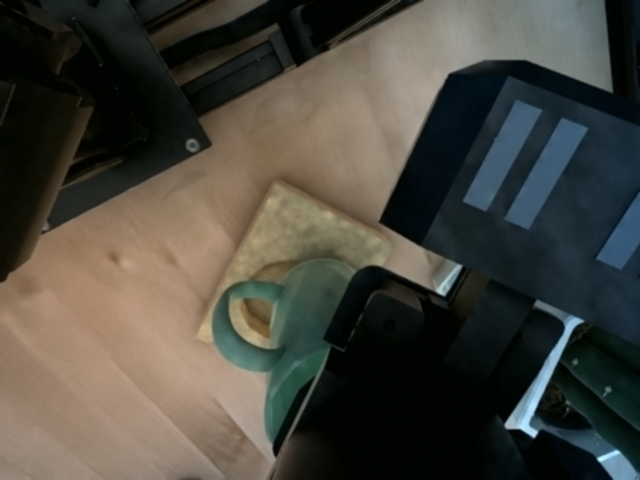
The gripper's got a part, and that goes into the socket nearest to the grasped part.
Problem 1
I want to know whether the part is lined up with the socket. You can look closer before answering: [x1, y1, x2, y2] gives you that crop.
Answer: [180, 100, 470, 390]
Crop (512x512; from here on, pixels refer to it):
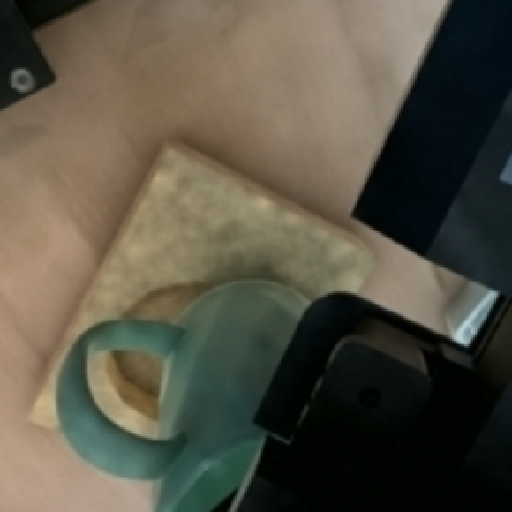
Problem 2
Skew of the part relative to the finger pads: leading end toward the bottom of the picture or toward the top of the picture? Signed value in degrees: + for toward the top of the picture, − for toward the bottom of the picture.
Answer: +3
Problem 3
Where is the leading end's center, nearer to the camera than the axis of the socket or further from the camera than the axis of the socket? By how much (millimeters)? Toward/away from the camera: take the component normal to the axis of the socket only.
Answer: nearer, 2.6 mm
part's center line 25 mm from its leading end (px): [257, 385]
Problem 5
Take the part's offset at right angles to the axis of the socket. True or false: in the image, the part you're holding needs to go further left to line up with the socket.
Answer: True
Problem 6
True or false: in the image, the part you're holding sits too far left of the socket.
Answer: False
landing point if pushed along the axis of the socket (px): [243, 340]
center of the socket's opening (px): [189, 357]
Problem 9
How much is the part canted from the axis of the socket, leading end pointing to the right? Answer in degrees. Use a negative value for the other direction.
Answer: -1
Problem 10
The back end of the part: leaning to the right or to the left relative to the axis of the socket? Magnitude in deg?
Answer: right, 1°
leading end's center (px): [246, 351]
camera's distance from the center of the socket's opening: 26.3 cm
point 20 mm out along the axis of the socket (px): [192, 382]
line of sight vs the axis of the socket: 31°
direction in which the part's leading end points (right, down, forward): [-0.16, -0.36, 0.92]
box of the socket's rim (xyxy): [105, 282, 270, 425]
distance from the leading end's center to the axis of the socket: 24.6 mm
